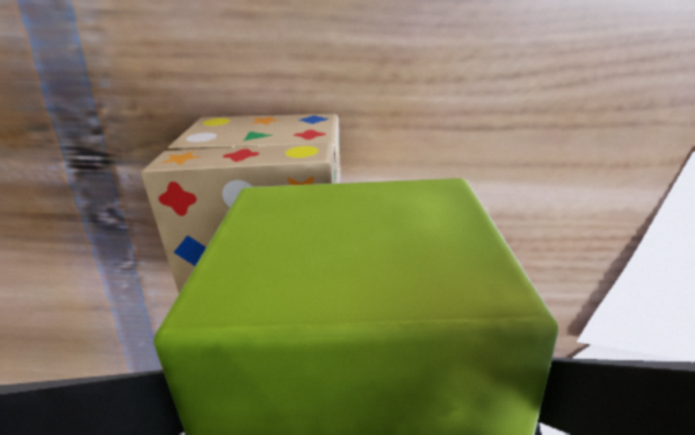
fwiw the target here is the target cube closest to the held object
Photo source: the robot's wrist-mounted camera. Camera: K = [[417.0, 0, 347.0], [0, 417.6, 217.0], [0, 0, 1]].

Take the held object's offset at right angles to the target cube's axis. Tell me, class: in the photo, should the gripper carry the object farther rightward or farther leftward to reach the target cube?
It should carry it farther leftward.
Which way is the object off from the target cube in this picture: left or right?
right
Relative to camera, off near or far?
Near
